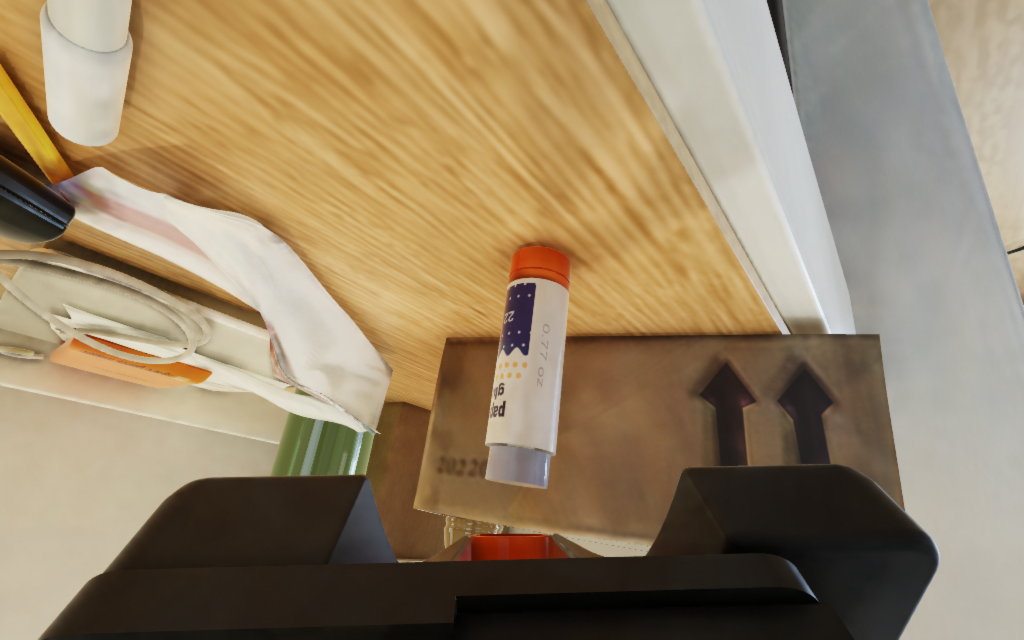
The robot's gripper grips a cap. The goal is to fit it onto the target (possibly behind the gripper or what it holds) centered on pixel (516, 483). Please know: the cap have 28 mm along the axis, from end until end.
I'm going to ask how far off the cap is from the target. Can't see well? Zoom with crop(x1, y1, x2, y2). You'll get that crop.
crop(420, 430, 580, 590)
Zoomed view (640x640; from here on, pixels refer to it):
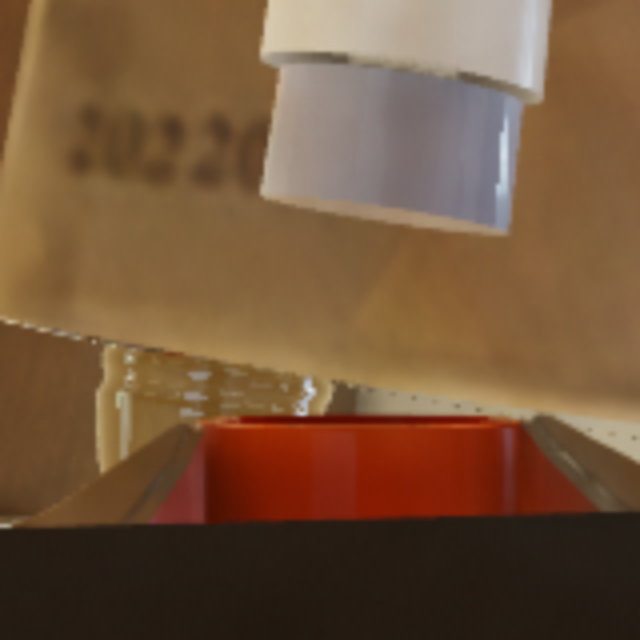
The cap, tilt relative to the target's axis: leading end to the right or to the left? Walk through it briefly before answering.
Leading end at (361, 419)
10 mm back along its center line: (361, 558)
If it were straight, that would be at (343, 556)
The difference has a component of 18.0 px to the right
At about 12.6 px/mm, that's 18.0 / 12.6 = 1.4 mm
Its back end leans asin(1.4 / 10) = 8° that way, so its leading end points to the left
So: Left
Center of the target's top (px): (384, 214)
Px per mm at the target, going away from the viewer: 0.7
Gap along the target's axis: 16.2 mm
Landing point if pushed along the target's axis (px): (389, 212)
